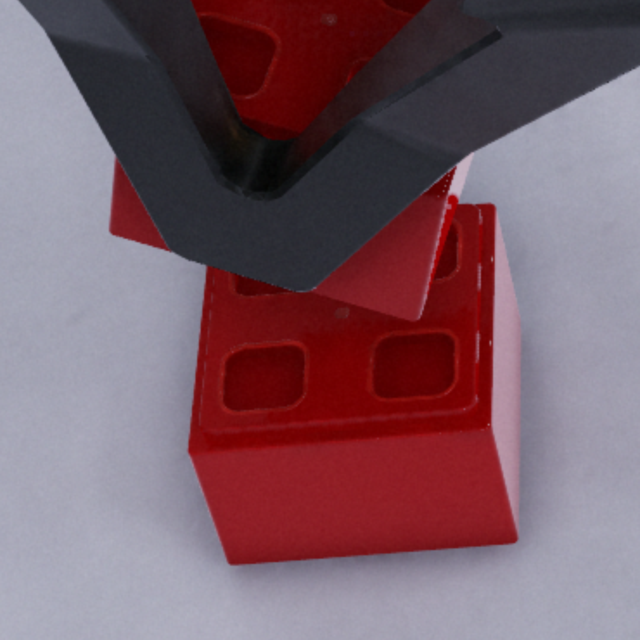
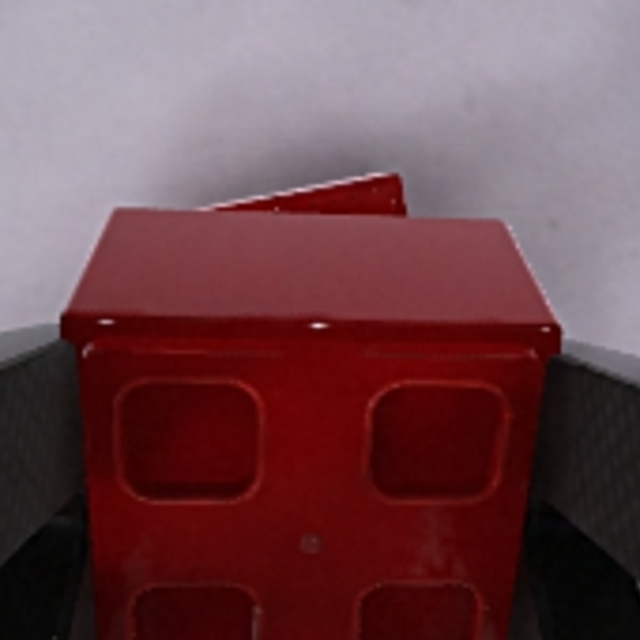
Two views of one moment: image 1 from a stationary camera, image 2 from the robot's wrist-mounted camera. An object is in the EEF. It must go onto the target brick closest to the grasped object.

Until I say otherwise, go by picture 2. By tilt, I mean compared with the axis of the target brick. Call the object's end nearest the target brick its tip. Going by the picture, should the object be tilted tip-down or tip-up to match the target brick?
tip-down
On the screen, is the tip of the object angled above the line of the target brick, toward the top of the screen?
Yes
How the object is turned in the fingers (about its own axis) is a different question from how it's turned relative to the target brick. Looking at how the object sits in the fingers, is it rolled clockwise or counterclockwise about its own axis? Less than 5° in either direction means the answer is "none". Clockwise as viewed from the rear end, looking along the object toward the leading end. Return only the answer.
none
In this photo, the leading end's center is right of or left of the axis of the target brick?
Right
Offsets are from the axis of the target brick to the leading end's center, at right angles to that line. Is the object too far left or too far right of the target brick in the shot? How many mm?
Right, 2 mm
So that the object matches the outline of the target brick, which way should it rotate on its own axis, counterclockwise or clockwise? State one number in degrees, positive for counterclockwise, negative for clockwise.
13
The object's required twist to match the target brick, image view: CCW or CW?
CCW
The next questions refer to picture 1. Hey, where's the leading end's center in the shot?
(305, 160)
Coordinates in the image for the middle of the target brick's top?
(341, 312)
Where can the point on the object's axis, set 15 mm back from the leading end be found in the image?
(322, 60)
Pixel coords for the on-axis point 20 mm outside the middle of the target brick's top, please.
(303, 179)
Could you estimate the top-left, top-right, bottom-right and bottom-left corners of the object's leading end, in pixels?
(201, 8), (494, 91), (418, 324), (106, 234)
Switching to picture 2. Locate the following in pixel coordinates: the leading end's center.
(307, 387)
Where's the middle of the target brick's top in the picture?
(284, 348)
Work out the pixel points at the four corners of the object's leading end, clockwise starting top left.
(108, 206), (508, 219), (471, 536), (127, 536)
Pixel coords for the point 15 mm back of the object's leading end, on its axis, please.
(309, 490)
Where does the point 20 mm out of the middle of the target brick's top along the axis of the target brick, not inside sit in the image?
(285, 387)
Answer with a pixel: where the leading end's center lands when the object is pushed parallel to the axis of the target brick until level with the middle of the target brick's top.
(302, 346)
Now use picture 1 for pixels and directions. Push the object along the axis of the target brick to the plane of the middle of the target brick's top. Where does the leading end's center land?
(344, 298)
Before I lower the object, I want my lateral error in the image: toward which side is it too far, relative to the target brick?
The right.
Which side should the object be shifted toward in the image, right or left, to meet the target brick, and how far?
Left, 1 mm
